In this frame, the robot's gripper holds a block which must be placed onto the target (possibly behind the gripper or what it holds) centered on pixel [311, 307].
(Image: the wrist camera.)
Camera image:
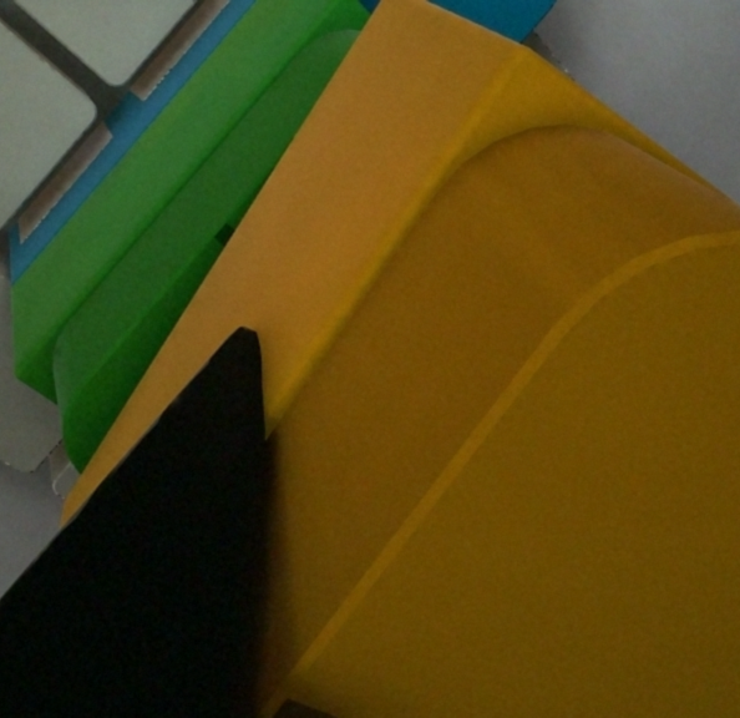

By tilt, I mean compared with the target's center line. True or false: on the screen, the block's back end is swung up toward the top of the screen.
False

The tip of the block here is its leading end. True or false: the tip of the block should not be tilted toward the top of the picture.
True

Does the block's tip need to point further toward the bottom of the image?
Yes

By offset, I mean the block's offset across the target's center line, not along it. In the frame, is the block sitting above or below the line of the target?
Below

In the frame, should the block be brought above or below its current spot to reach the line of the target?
Above

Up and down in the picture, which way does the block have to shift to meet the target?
Up

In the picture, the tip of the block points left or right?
right

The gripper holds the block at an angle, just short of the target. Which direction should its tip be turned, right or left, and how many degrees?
Left, 10 degrees

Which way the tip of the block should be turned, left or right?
It should be turned to the left.

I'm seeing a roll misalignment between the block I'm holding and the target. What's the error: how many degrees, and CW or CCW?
11° CCW

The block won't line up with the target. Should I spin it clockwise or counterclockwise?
Spin it 11° clockwise.
